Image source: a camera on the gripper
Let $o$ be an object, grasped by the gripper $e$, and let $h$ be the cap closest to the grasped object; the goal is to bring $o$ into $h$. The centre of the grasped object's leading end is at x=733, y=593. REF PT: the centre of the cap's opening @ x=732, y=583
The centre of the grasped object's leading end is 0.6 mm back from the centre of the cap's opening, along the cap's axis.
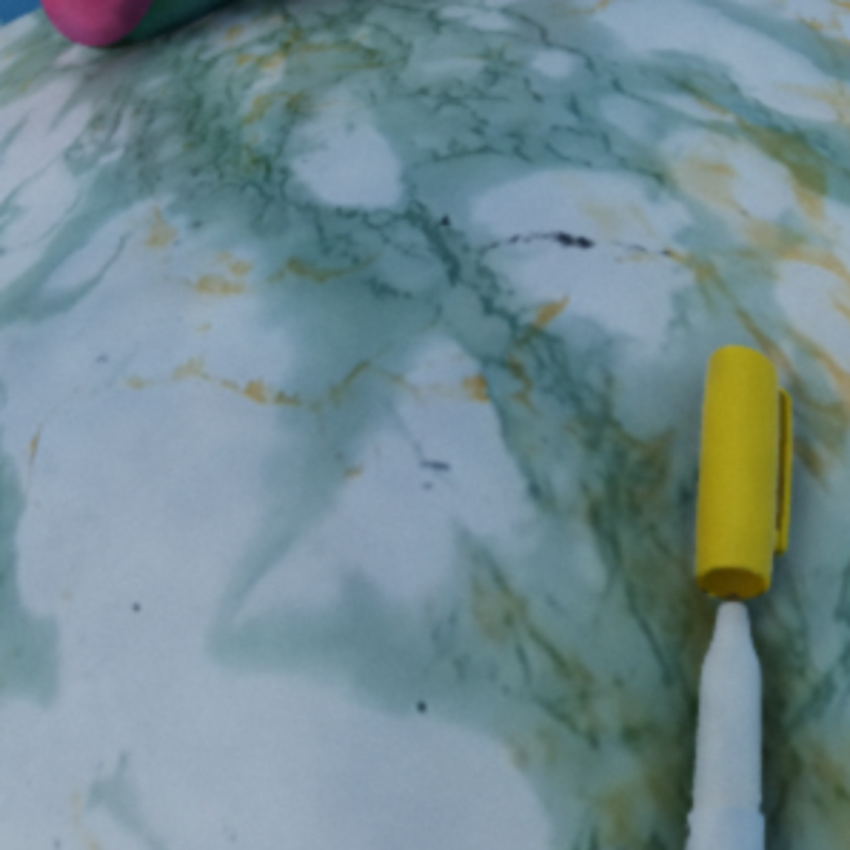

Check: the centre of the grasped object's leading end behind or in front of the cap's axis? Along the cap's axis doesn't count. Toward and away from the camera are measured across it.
behind
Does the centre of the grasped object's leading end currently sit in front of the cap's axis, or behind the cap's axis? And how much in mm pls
behind, 2.0 mm
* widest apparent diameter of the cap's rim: 66 px
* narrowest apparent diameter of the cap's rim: 30 px
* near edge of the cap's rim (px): x=733, y=568
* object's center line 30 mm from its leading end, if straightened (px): x=722, y=797
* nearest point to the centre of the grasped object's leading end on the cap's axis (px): x=732, y=587
